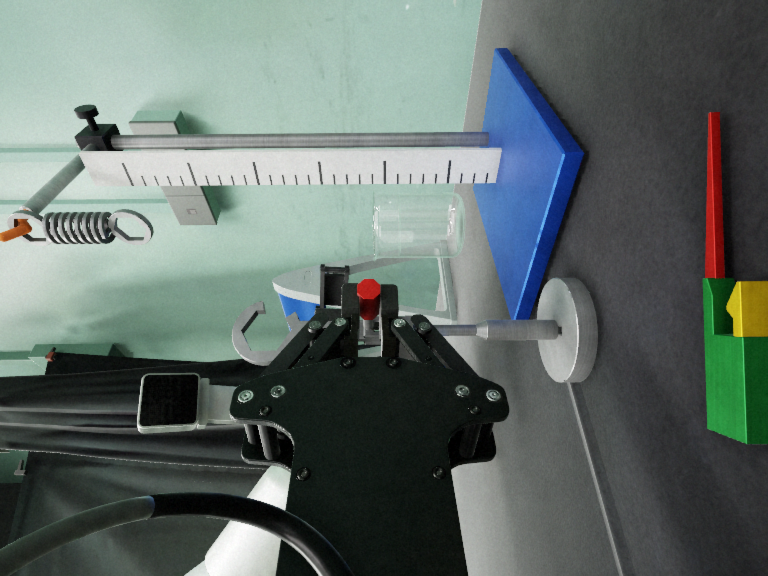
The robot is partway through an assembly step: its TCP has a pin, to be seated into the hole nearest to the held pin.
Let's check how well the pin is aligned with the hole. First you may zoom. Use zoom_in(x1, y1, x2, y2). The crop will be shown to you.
zoom_in(330, 260, 430, 360)
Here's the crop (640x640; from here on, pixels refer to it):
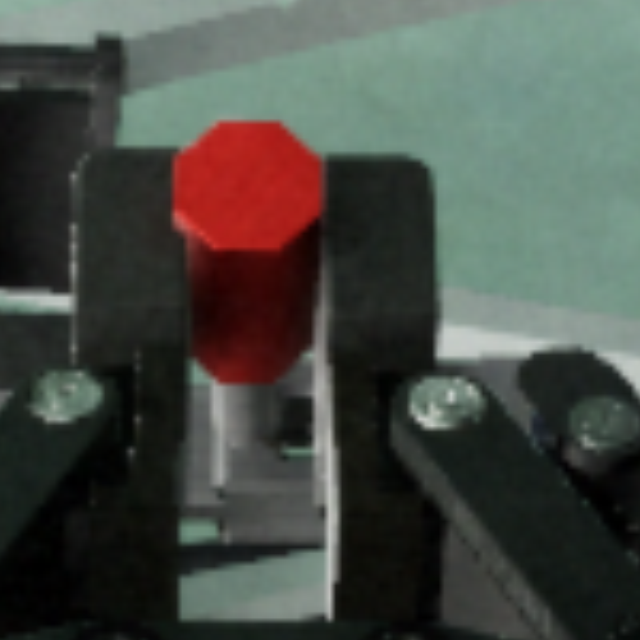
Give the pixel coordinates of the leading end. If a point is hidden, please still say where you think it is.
(244, 436)
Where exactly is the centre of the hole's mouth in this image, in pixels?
(300, 421)
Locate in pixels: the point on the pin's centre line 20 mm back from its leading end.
(246, 332)
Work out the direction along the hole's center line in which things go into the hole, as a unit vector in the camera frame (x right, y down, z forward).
[-0.02, 0.46, 0.89]
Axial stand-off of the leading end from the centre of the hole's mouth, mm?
1.4 mm
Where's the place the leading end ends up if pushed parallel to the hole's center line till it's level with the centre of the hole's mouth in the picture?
(244, 442)
